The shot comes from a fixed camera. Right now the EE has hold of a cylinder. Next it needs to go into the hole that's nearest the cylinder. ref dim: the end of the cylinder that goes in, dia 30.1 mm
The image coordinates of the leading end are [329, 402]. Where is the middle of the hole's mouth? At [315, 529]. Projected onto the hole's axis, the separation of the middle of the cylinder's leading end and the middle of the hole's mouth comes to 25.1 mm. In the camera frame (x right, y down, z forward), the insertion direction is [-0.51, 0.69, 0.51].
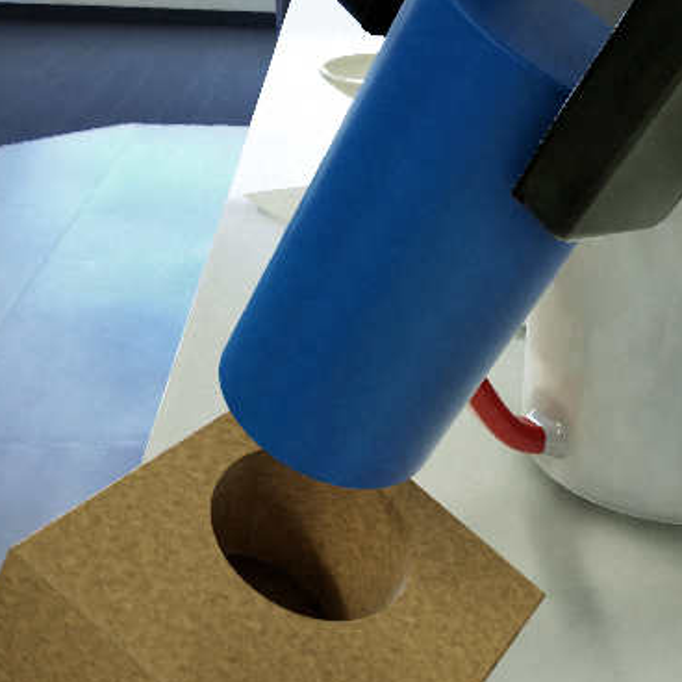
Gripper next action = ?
Shift the cylinder 8 mm to the right and 4 mm away from the viewer. Then guide it straight in.
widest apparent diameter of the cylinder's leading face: 231 px
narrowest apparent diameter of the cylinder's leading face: 143 px
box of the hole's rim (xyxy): [210, 447, 412, 621]
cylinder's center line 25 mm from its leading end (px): [415, 262]
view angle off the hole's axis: 44°
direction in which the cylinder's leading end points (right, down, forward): [-0.52, 0.70, 0.49]
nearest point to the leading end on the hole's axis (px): [390, 417]
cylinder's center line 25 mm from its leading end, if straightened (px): [414, 264]
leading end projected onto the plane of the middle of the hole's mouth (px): [257, 517]
